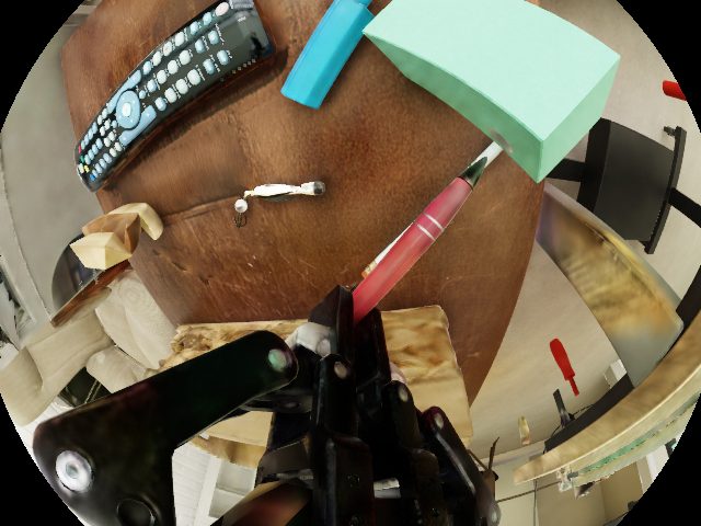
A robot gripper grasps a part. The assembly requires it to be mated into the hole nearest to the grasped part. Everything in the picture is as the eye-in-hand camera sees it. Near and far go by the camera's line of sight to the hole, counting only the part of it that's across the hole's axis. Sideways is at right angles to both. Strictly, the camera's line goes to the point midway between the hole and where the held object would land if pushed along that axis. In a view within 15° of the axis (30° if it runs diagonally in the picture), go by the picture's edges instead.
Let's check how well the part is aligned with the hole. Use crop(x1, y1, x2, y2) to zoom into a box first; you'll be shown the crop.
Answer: crop(420, 90, 530, 200)
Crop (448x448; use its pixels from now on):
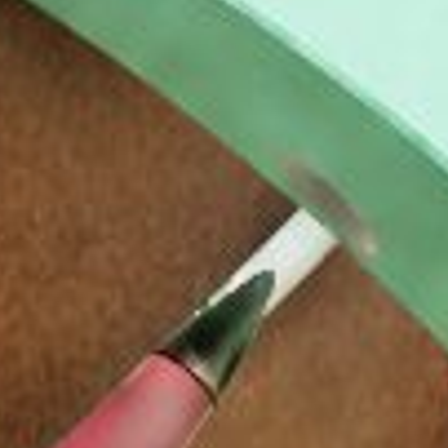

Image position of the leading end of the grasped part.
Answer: (275, 268)

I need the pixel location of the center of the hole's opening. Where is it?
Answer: (331, 206)

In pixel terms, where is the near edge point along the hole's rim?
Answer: (341, 196)

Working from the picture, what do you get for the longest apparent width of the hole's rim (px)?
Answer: 126 px

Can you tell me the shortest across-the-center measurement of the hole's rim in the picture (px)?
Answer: 27 px

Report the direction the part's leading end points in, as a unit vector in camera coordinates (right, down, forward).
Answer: [0.64, -0.74, -0.20]

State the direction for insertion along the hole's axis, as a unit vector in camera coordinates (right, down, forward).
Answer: [0.62, -0.61, -0.49]

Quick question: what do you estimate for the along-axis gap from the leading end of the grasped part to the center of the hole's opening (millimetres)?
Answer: 8.1 mm

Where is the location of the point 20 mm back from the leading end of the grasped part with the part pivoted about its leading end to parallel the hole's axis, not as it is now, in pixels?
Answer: (142, 397)

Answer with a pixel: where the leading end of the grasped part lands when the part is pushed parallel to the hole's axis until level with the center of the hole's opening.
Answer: (327, 216)

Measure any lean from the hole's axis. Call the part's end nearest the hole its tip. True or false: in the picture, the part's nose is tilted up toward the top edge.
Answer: True

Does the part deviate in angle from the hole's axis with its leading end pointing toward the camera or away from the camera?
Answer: Away

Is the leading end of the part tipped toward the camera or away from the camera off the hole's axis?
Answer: Away

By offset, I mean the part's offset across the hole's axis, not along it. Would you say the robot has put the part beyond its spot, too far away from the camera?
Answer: Yes

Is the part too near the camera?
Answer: No

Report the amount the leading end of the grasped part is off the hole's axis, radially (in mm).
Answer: 4.7 mm
